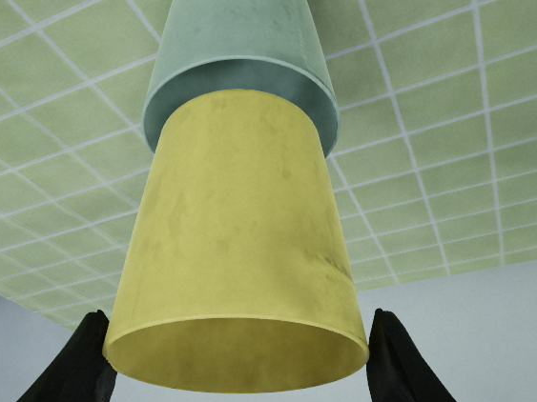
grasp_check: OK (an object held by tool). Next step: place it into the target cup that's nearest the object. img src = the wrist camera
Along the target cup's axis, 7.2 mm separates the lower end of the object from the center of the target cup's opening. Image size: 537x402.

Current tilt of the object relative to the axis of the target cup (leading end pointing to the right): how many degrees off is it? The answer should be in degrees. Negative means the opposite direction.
1

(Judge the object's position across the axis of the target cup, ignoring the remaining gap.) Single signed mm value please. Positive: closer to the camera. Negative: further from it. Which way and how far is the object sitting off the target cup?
5.4

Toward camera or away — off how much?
5.4 mm toward the camera.
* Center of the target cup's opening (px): (241, 134)
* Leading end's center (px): (239, 139)
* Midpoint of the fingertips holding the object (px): (237, 339)
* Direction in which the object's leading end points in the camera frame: [-0.01, -0.87, 0.50]
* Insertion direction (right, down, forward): [-0.02, -0.86, 0.51]
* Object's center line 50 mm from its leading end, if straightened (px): (240, 261)
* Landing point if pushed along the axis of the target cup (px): (239, 124)
